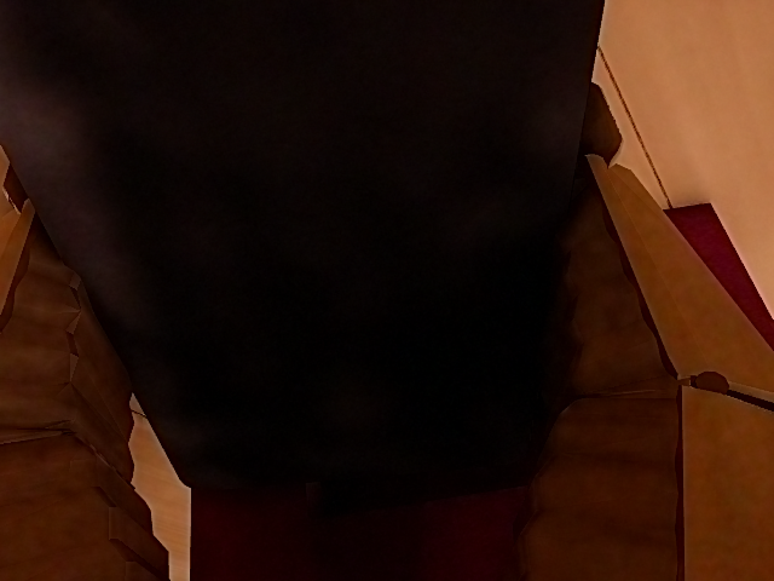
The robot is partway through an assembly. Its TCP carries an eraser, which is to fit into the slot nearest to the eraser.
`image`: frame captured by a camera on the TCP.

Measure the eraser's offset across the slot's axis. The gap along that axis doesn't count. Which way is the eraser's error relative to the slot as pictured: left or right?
Left

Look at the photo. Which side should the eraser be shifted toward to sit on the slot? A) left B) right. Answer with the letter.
B

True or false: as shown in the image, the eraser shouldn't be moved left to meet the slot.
True

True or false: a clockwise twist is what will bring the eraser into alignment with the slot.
False

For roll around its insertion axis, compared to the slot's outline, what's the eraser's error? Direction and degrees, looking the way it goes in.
Clockwise 3.9°

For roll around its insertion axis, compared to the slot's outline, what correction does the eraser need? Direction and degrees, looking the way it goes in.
Counterclockwise 3.9°

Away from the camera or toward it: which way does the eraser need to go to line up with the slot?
away

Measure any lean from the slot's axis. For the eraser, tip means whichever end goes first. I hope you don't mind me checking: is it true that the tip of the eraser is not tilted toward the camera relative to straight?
No

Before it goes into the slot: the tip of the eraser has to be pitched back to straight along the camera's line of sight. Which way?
Away from the lens
